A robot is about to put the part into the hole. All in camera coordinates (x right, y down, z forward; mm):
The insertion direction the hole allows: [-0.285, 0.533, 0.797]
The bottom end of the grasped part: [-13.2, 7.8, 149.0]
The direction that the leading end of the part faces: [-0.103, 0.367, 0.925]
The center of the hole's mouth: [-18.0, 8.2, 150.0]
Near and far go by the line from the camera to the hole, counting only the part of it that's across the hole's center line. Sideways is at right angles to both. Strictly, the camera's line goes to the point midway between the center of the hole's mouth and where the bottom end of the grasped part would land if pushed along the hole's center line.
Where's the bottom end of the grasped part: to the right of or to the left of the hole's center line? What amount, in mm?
4 mm right
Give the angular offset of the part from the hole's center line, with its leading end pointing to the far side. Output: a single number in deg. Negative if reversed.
15
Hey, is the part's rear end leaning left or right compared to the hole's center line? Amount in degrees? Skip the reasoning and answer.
7 degrees left
